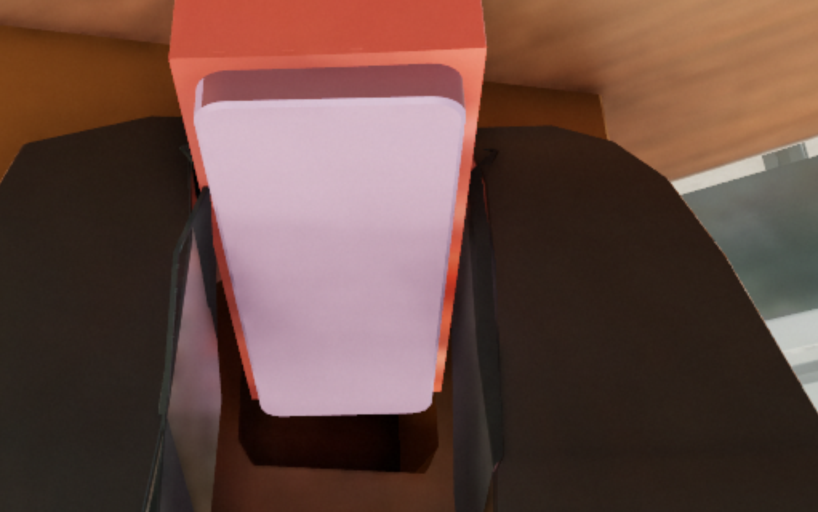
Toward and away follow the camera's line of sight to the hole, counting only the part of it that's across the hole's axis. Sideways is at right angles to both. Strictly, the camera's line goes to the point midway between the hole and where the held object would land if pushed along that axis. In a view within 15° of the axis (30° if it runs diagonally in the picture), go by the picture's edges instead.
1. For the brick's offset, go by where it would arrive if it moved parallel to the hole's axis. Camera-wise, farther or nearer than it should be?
Farther
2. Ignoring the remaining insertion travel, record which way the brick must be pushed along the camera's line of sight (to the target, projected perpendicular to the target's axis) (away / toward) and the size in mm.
Toward, 1.9 mm
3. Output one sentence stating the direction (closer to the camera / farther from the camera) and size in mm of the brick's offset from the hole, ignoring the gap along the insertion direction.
The brick is 1.9 mm farther from the camera.
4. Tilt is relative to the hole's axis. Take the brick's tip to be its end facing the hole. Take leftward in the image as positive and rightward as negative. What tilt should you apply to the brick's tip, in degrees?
11°
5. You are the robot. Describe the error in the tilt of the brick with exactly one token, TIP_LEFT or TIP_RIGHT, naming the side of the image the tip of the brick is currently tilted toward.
TIP_RIGHT
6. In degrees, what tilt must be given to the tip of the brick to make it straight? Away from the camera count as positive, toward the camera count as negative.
-7°
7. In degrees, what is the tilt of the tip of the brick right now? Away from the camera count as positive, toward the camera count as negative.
+7°
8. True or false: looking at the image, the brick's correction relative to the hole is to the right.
True
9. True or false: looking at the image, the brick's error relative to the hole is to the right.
False
